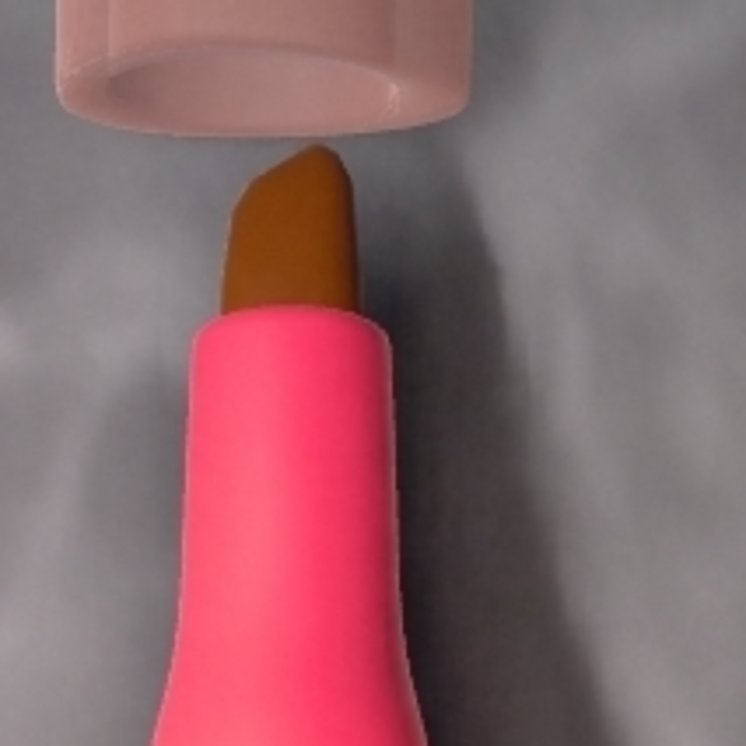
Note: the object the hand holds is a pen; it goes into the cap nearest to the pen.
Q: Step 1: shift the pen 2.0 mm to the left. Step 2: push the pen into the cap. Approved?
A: Not yet. Swing the pen's tail end 10.0 degrees further from the camera, pivoting on its leading end. Then make that move, and slide it straight in.
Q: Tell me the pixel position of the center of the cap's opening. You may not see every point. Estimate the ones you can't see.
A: [252, 95]
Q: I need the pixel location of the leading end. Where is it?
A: [304, 142]
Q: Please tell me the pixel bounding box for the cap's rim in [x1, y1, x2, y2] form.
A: [109, 58, 394, 128]
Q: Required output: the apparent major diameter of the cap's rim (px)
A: 285 px
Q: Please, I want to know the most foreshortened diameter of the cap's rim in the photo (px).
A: 69 px
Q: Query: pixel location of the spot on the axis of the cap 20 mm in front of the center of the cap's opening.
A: [242, 644]
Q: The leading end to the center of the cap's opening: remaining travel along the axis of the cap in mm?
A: 1.7 mm
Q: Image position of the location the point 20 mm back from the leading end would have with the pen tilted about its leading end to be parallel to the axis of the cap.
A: [292, 691]
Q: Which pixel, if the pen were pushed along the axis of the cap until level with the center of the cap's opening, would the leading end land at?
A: [305, 92]
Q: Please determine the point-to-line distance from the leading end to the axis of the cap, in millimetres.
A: 2.0 mm
